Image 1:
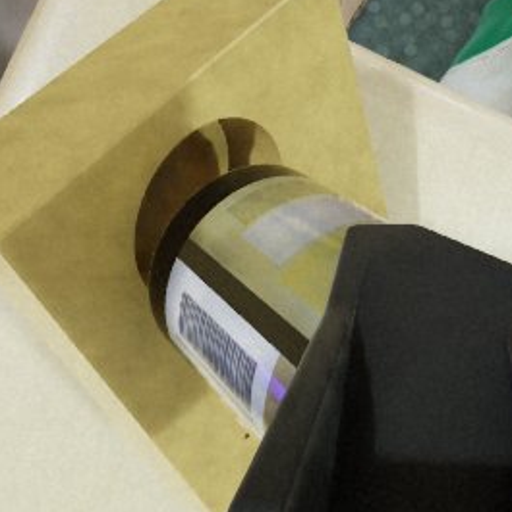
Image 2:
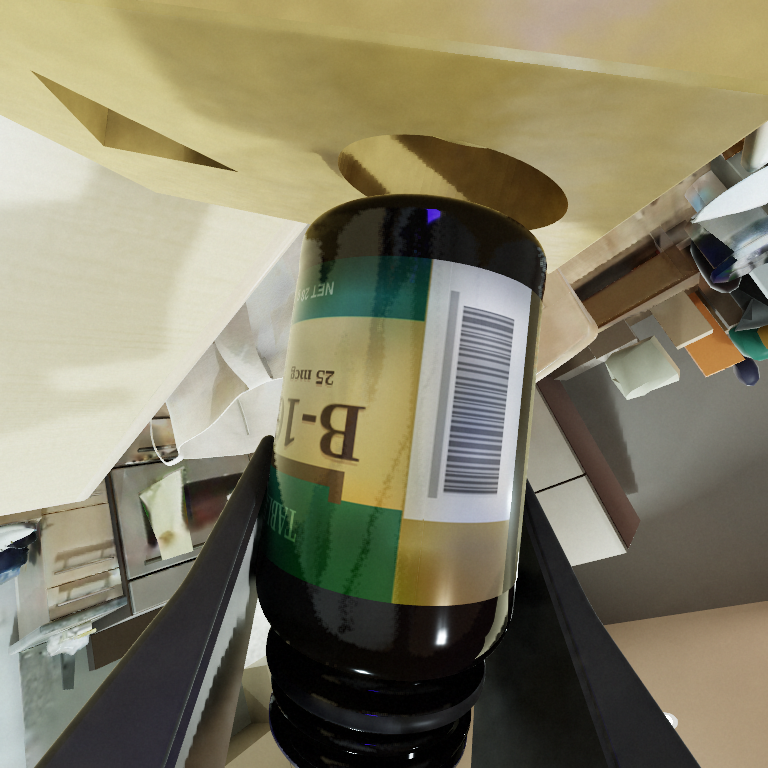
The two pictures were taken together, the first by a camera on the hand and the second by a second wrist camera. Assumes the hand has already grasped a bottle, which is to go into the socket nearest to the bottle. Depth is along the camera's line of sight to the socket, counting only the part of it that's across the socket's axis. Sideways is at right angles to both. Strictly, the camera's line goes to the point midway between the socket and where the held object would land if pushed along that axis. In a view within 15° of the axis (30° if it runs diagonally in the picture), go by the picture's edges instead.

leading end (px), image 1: (240,258)
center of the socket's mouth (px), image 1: (216,213)
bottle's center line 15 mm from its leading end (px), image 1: (277,287)
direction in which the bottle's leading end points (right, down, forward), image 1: [-0.57, -0.31, 0.76]
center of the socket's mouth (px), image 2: (448,194)
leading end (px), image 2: (422,251)
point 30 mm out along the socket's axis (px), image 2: (414,332)
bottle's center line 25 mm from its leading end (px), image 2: (408,373)
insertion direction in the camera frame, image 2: [0.23, -0.96, -0.15]
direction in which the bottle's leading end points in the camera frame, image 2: [0.12, -0.99, 0.08]
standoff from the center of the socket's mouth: 14 mm
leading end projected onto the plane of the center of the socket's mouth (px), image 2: (439,180)
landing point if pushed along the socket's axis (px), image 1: (199,236)
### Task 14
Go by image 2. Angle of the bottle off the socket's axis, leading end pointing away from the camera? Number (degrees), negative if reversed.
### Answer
12.6
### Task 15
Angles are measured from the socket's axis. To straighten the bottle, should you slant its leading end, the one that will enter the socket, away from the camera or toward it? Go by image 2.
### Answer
toward
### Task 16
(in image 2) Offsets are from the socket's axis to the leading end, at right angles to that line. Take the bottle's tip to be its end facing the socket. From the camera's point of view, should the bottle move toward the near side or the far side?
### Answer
Toward the far side.
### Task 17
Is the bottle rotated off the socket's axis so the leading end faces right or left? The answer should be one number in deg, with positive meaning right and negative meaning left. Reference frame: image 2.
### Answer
-6.7
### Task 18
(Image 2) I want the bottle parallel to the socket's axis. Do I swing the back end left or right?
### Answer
left
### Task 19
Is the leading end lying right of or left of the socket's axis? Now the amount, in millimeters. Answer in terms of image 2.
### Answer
2 mm left
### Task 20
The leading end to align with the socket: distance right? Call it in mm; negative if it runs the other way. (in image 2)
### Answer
2
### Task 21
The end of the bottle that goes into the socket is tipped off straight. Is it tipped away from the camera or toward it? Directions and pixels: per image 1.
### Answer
away
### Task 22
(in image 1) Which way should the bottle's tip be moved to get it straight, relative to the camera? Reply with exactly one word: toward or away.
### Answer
toward
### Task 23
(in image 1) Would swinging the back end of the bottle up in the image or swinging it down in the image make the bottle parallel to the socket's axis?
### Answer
up
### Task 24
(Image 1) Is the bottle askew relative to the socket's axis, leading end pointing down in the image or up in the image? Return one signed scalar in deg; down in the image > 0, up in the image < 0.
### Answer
-6.9
